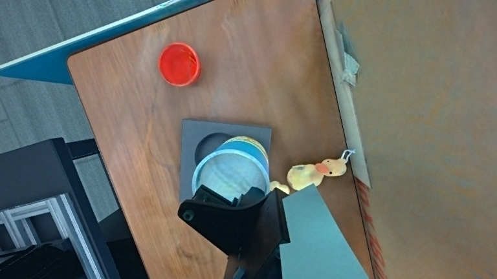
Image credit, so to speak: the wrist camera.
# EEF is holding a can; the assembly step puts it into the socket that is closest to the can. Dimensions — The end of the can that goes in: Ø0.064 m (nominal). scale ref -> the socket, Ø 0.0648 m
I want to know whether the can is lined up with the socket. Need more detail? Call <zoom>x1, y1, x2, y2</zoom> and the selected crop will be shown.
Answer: <zoom>140, 90, 300, 250</zoom>
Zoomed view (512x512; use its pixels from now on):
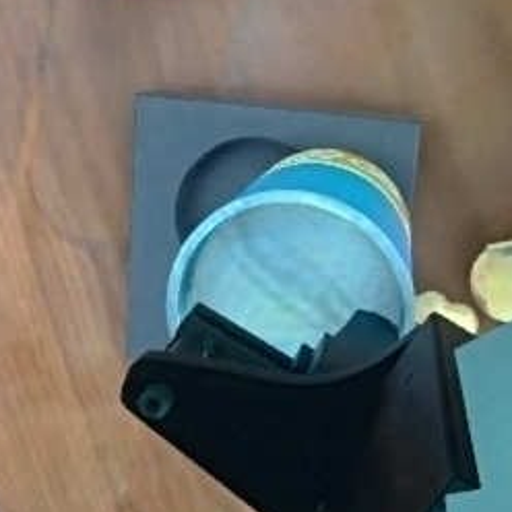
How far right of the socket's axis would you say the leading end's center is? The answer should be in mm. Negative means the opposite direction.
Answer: 27.2
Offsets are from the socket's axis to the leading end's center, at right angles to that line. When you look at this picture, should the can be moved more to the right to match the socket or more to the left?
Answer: left
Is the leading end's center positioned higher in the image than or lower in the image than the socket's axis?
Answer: lower
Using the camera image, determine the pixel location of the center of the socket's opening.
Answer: x=256, y=220
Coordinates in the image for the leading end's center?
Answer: x=325, y=231
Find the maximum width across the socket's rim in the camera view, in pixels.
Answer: 168 px
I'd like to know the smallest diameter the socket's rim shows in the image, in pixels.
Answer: 159 px
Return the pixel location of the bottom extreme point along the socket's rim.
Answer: x=258, y=299
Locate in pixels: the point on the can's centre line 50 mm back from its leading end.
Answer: x=305, y=277
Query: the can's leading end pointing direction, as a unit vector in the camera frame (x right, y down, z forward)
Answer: [0.09, -0.16, 0.98]
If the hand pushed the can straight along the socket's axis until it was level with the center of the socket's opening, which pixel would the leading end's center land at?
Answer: x=326, y=231
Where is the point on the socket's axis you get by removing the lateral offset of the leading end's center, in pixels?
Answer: x=255, y=220
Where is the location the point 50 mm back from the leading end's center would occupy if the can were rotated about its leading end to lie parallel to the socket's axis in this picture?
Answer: x=305, y=277
